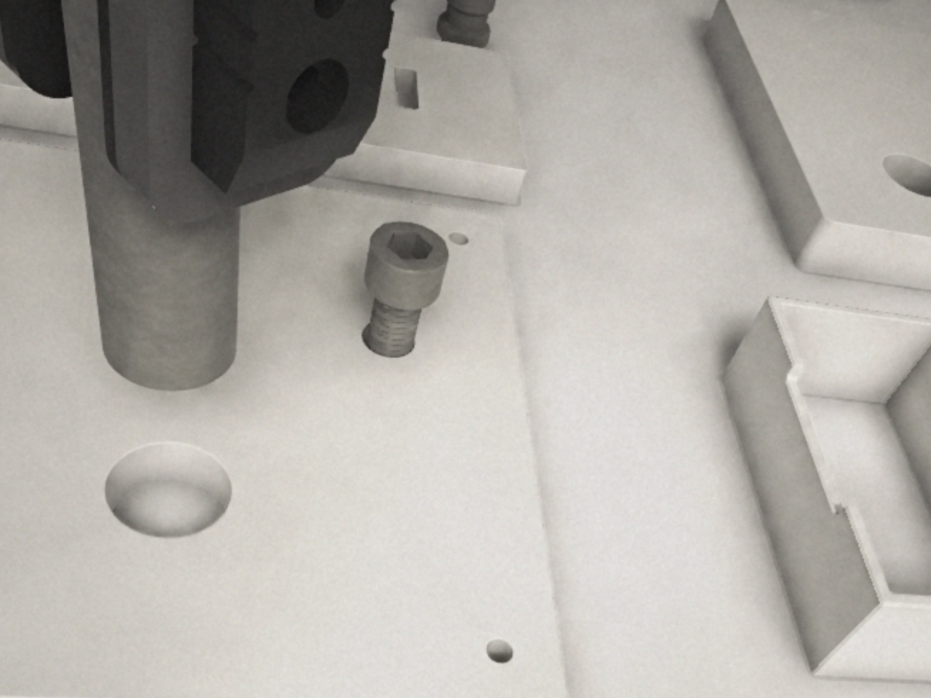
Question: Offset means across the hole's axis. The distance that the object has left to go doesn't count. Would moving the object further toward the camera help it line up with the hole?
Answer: Yes
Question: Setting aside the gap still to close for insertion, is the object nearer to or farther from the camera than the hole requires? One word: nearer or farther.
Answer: farther
